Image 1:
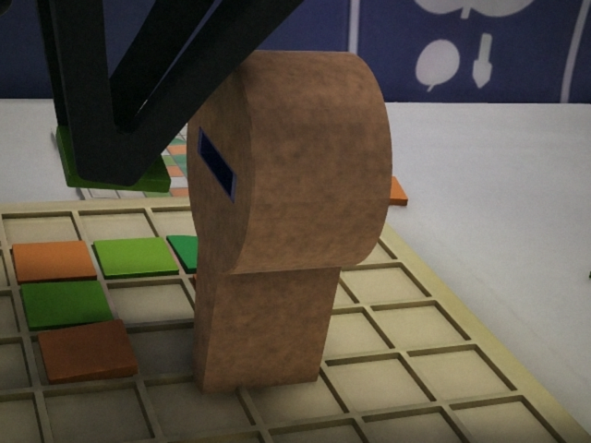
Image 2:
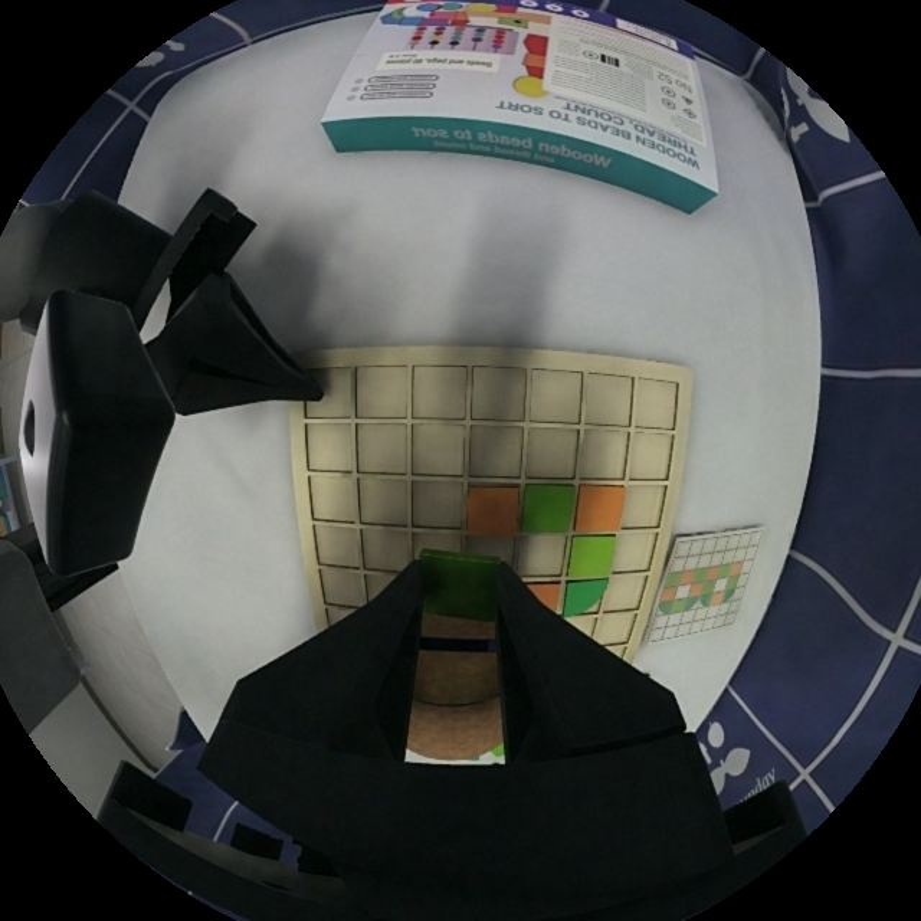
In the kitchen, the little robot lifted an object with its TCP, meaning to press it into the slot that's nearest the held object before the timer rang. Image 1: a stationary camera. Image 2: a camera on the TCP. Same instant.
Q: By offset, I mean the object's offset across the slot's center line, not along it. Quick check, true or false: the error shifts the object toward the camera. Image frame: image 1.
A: False

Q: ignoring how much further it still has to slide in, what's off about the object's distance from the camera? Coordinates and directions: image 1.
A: it's too far

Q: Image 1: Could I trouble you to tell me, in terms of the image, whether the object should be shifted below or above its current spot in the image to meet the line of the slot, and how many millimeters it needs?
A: Below, 1 mm

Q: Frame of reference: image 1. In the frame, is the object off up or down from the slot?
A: up

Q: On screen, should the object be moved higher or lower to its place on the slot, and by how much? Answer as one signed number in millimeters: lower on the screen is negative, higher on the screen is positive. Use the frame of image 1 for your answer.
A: -1 mm

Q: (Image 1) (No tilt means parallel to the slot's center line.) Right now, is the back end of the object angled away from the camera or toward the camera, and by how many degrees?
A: Toward the camera, 1.7 degrees

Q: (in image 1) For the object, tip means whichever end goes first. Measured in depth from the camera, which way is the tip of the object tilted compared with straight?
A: Away from the camera

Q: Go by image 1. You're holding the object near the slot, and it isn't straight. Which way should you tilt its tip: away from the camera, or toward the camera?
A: toward

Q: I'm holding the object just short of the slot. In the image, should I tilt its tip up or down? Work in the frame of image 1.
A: Up

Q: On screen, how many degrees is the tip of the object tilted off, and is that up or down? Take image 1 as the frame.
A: 6.0°, down

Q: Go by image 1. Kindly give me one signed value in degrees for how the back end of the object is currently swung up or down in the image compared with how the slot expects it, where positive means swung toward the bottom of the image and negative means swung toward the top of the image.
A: -6.0°
